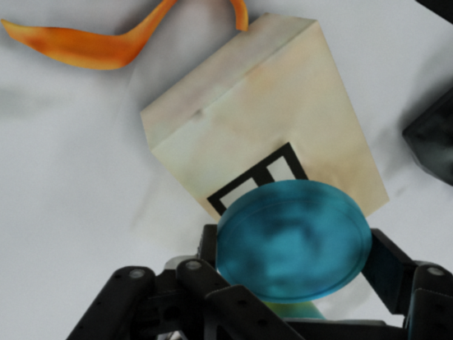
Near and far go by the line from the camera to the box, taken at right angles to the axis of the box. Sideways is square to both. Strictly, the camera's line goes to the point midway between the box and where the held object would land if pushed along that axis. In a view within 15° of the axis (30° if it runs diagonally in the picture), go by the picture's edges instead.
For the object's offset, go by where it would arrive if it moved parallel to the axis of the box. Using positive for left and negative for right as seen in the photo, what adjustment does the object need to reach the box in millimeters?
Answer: -21.0 mm

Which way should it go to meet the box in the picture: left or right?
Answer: Right

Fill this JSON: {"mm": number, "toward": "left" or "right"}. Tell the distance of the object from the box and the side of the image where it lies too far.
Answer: {"mm": 21.0, "toward": "left"}

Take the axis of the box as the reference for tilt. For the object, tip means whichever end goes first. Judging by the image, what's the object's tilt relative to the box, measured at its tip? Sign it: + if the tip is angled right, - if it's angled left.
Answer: 17°

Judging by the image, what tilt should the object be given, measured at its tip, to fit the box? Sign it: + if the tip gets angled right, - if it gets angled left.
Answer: -17°
